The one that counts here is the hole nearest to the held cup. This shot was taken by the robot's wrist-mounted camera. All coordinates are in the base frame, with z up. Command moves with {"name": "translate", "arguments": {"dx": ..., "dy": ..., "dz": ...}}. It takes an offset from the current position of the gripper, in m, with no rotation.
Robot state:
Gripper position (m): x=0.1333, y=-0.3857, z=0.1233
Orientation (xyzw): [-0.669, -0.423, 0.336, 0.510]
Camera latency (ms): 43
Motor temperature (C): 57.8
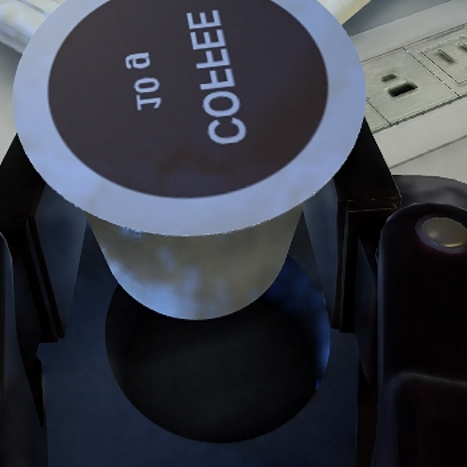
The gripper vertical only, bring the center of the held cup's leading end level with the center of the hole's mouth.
{"name": "translate", "arguments": {"dx": 0.0000, "dy": 0.0000, "dz": -0.0127}}
